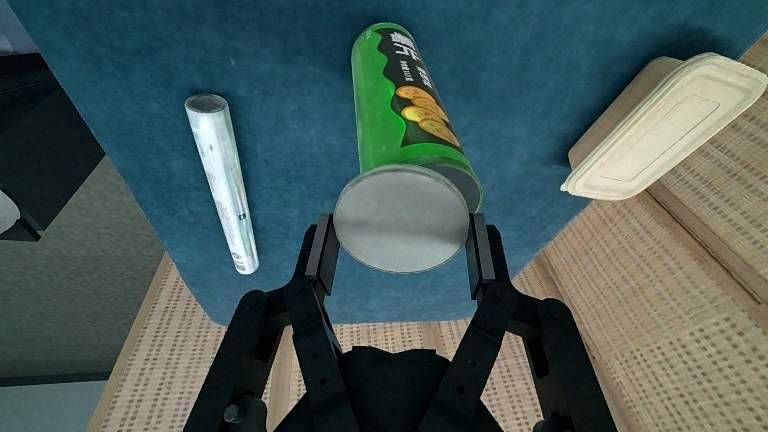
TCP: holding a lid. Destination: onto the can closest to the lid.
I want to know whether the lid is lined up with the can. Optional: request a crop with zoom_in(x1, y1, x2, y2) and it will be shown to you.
zoom_in(230, 30, 550, 350)
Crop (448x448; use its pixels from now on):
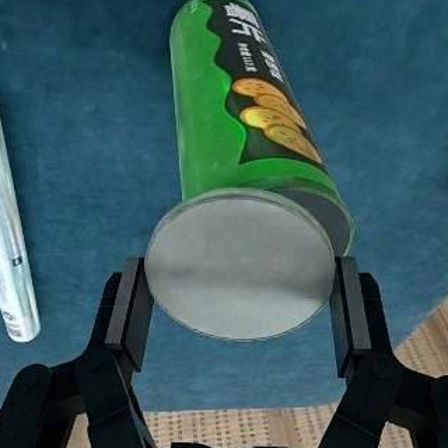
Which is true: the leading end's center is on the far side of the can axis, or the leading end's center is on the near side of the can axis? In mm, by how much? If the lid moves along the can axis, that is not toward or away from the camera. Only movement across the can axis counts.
6.1 mm to the near side
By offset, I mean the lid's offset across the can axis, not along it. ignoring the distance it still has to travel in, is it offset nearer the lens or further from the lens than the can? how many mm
nearer the lens, 6.1 mm
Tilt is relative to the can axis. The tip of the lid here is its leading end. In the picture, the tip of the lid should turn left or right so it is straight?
left
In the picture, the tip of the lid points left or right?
right
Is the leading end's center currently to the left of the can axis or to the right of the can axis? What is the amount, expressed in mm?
13.0 mm left
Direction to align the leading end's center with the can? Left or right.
Right
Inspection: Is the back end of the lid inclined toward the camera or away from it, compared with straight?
The back end is inclined 12° toward the camera.
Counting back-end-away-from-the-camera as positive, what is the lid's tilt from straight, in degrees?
-12 degrees
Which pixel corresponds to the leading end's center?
[238, 267]
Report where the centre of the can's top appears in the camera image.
[269, 252]
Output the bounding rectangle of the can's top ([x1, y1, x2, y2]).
[185, 186, 353, 301]
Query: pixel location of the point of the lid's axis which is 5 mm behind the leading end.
[238, 276]
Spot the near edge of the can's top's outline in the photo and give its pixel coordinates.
[258, 189]
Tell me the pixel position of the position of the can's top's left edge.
[188, 270]
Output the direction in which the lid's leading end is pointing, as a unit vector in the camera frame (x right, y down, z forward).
[0.08, -0.63, 0.77]
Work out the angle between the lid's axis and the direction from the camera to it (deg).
40
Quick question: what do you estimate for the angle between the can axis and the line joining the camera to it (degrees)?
50
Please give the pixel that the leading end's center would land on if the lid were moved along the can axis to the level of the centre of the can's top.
[235, 249]
